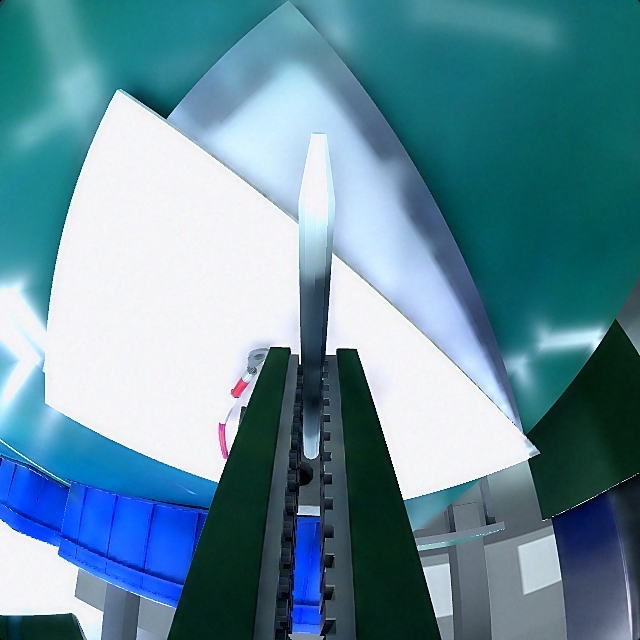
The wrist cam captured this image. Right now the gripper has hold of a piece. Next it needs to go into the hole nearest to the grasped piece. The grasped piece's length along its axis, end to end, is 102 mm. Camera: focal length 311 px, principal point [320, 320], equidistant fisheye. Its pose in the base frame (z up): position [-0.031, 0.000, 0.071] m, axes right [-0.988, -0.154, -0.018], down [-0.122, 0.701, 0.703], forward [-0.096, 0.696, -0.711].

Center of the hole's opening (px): [299, 473]
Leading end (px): [311, 453]
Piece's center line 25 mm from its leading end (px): [311, 423]
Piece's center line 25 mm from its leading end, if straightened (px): [322, 424]
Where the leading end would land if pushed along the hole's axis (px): [306, 465]

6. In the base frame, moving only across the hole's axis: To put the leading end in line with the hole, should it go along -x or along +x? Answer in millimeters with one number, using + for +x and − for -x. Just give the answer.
2.7

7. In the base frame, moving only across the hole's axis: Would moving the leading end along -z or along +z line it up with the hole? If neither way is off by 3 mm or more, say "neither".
+z

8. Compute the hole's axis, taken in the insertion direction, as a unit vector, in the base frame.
[0.00, 1.00, 0.00]

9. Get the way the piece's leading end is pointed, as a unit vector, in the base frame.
[-0.12, 0.99, 0.01]

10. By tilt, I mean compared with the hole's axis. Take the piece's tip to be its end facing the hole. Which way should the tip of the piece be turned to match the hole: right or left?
Left

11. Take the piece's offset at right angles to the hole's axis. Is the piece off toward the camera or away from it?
away
